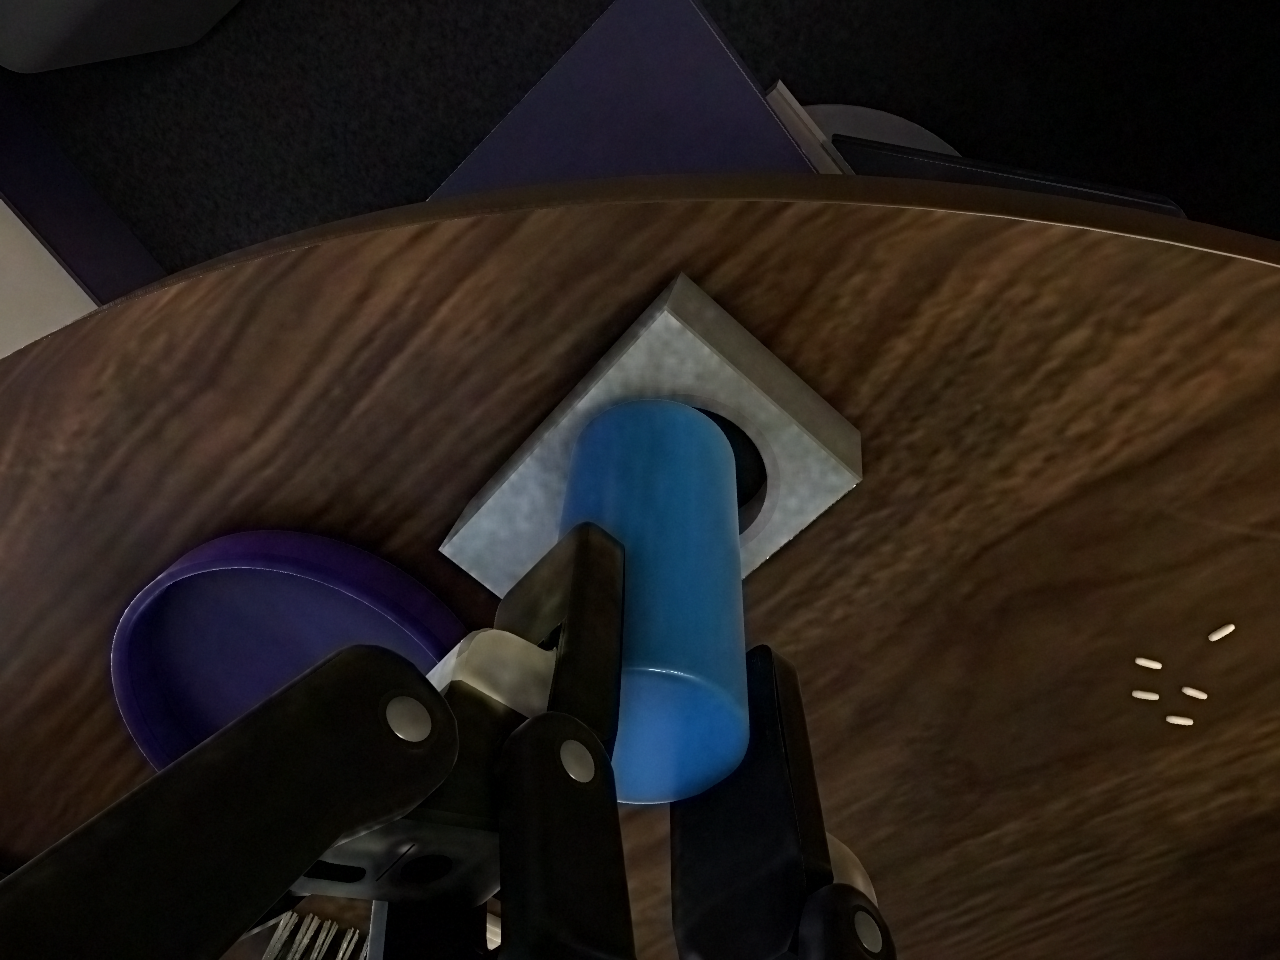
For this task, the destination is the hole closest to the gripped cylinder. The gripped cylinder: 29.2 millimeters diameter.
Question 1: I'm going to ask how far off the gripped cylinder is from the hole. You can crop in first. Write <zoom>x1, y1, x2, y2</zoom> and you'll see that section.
<zoom>300, 140, 950, 790</zoom>
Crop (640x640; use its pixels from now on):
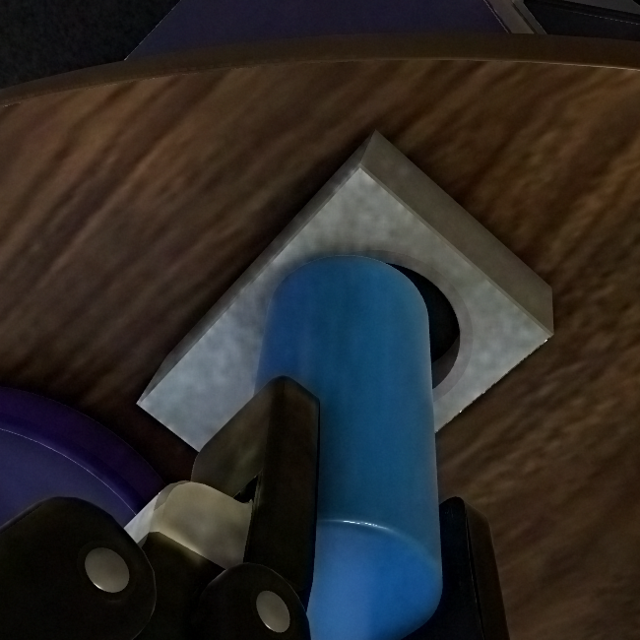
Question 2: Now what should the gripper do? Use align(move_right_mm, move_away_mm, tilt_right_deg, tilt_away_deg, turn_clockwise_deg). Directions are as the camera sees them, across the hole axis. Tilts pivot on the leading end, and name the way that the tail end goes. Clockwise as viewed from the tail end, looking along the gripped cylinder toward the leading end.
align(6.4, 3.4, -9, -7, 0)
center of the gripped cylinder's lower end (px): (347, 320)
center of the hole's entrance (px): (379, 335)
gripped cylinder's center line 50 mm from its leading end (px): (335, 534)
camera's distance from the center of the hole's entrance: 18.3 cm
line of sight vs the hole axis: 30 deg
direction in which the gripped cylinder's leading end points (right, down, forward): [0.04, -0.61, 0.79]
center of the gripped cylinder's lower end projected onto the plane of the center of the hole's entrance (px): (350, 310)
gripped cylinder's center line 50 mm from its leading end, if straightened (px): (289, 489)
